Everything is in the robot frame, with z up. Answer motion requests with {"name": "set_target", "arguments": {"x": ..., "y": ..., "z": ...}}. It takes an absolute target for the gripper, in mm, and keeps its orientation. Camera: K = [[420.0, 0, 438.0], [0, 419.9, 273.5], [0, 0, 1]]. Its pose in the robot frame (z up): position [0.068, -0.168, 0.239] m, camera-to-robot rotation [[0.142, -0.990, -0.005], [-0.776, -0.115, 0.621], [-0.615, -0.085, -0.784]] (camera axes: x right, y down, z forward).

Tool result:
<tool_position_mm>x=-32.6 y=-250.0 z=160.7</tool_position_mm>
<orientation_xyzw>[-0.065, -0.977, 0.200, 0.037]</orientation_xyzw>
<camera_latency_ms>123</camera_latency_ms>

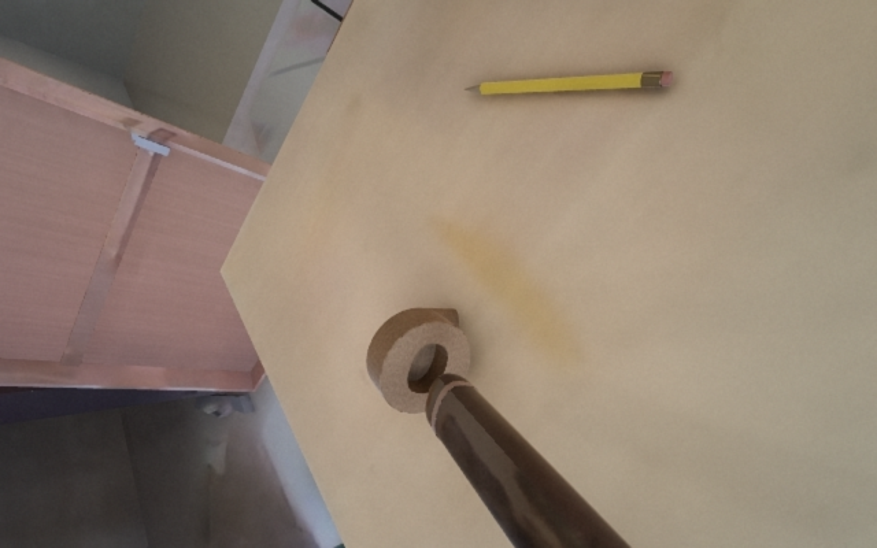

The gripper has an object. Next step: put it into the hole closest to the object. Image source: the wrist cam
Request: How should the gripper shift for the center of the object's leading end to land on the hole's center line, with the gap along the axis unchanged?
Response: {"name": "set_target", "arguments": {"x": -29.2, "y": -251.6, "z": 158.3}}
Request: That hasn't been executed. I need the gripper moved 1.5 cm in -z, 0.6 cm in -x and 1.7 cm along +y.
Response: {"name": "set_target", "arguments": {"x": -38.6, "y": -233.0, "z": 145.7}}
